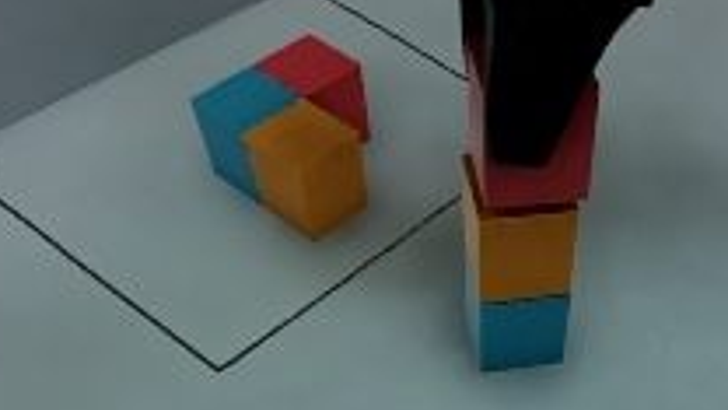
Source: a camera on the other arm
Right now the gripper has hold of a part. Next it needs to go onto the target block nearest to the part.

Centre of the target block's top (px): (519, 181)
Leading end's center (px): (527, 174)
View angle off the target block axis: 55°
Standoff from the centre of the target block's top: 3 mm
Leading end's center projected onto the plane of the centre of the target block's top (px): (527, 180)
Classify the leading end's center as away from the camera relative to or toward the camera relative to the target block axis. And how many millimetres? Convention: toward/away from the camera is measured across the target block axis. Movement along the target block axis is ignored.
Away, 1 mm
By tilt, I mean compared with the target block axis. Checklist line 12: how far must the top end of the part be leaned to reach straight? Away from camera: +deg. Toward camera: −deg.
-4°
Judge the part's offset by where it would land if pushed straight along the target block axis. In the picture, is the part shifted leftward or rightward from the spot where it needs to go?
It's shifted rightward.
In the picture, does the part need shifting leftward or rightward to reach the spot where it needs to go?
It needs shifting leftward.
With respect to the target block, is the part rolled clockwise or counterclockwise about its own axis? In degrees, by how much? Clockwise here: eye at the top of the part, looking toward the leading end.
Clockwise, 1°
